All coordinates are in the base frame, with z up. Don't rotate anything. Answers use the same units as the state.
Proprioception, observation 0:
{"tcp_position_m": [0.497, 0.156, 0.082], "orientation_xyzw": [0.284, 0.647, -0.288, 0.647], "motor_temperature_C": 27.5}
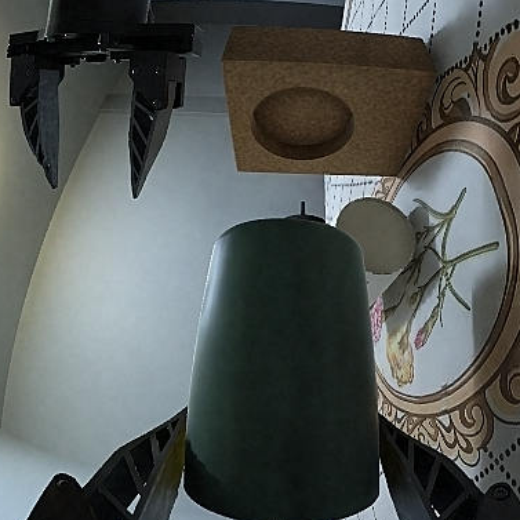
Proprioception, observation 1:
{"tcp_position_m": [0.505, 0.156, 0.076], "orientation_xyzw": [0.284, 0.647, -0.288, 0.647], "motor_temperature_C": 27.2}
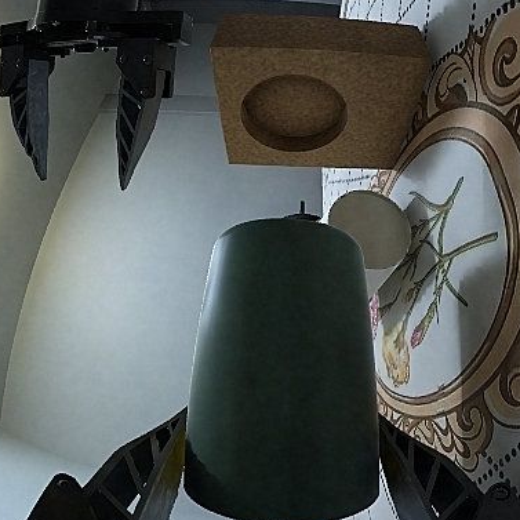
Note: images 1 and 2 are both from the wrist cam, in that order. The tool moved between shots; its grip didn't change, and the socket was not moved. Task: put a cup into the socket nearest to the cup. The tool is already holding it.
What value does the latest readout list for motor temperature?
27.2 C
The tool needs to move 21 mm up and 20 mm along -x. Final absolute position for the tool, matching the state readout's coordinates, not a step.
[0.485, 0.156, 0.097]
